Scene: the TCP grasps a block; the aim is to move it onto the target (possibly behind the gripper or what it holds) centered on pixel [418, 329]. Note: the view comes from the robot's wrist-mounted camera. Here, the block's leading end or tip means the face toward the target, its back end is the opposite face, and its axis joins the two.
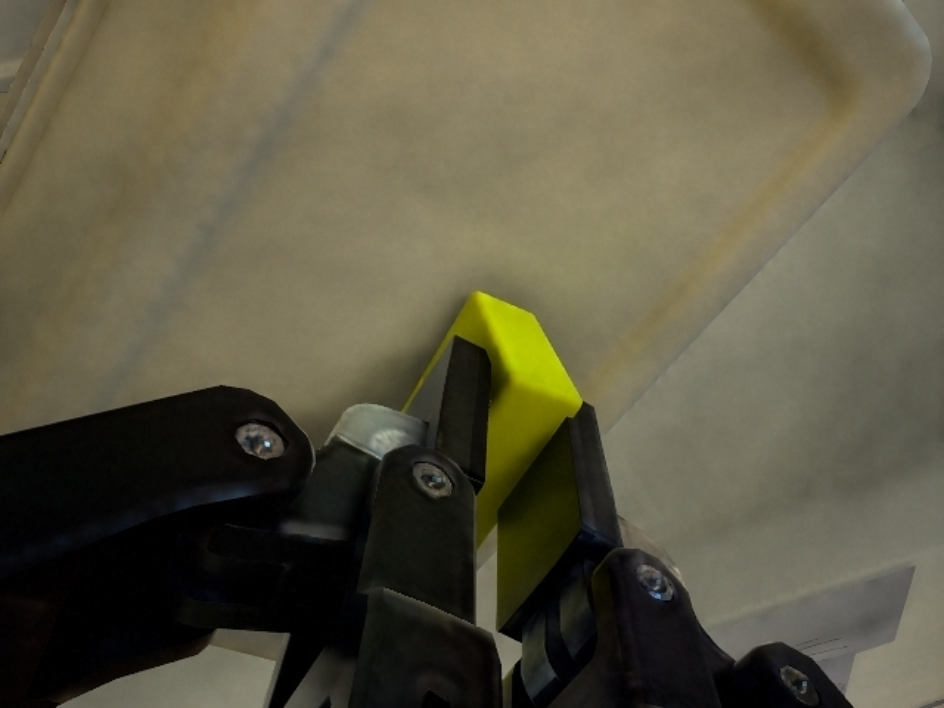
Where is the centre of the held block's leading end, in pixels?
(432, 417)
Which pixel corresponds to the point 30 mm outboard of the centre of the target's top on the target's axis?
(449, 424)
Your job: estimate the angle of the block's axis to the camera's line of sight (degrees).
39
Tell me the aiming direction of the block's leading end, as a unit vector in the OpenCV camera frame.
[-0.21, -0.54, 0.82]
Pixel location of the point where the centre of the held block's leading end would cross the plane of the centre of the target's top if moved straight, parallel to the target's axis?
(429, 407)
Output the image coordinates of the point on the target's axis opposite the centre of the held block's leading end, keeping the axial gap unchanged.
(421, 338)
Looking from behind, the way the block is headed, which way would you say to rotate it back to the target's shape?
Clockwise.
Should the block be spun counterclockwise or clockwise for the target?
Clockwise
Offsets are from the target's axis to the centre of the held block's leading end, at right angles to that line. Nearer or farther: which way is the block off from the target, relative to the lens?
Farther
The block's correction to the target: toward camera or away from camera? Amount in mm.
Toward camera, 18.8 mm.
